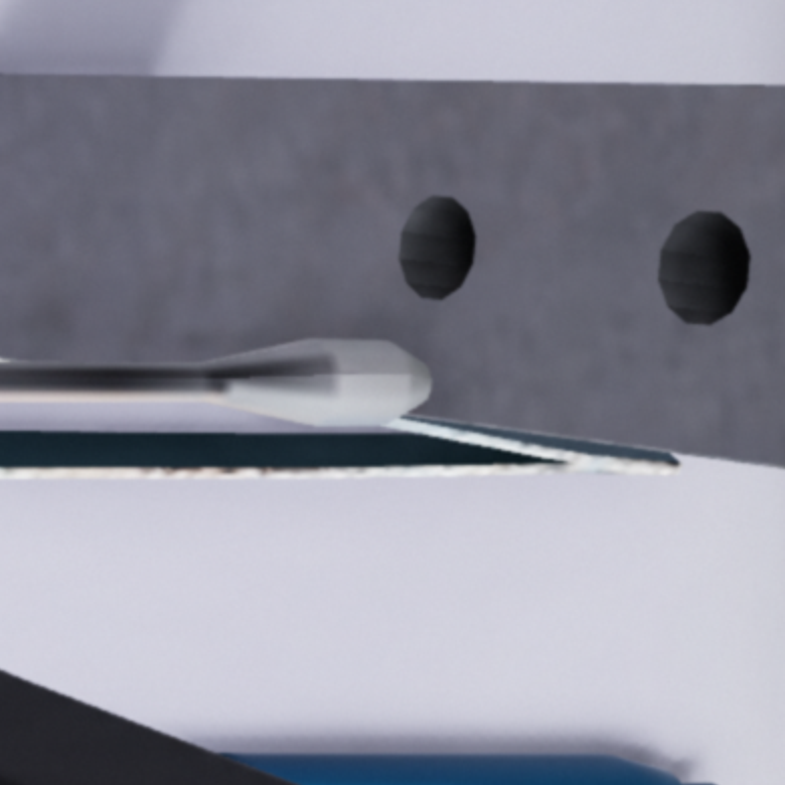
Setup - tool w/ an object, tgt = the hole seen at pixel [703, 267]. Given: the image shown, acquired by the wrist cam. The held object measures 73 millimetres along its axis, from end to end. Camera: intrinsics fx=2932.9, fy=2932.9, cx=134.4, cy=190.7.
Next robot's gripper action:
Swing the object's back end 4° up in the image and 5° closer to the camera, pivoting on its leading end. Move the object 7.8 mm up in the image and 5.7 mm closer to the camera. Then push it straight in.
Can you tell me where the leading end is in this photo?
(418, 382)
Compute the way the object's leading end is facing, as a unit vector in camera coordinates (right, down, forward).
[0.82, 0.04, 0.57]
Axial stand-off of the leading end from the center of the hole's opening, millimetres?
15.1 mm
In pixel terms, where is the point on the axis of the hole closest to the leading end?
(513, 241)
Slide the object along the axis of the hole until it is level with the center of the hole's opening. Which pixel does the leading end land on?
(608, 399)
